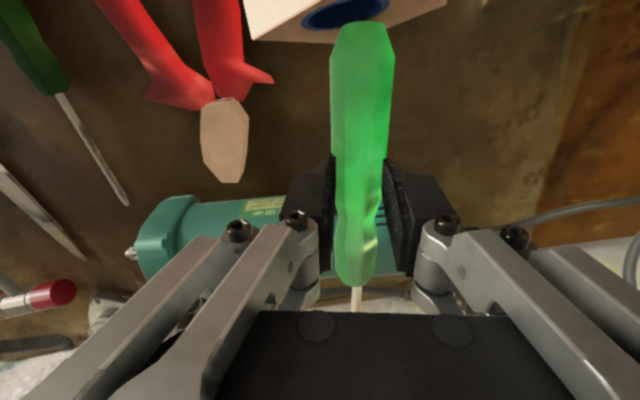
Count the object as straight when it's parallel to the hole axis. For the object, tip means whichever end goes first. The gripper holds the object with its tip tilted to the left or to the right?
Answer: The tip is tilted to the right.
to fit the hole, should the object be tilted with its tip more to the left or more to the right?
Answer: left
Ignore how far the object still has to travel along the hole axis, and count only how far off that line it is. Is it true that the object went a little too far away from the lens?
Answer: Yes
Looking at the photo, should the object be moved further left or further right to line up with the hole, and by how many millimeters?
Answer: Further left, 6.0 mm
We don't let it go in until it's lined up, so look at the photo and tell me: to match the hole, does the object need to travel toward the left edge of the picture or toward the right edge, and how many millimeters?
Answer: Toward the left edge, 6.0 mm
